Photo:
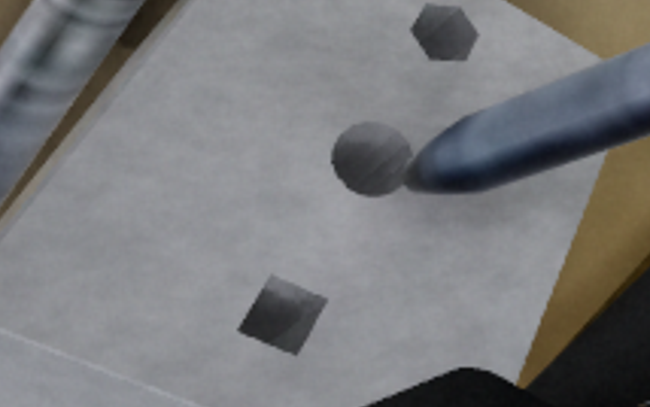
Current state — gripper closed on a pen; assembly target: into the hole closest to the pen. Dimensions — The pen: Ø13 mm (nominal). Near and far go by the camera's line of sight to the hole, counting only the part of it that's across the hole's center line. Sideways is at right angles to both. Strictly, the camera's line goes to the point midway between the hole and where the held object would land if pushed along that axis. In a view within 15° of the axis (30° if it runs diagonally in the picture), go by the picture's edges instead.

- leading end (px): [419, 174]
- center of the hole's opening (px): [373, 158]
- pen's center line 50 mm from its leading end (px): [600, 107]
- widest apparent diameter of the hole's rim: 82 px
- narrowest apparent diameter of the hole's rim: 74 px
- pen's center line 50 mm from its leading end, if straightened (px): [575, 52]
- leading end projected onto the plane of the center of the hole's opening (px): [395, 193]
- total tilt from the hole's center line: 11 degrees
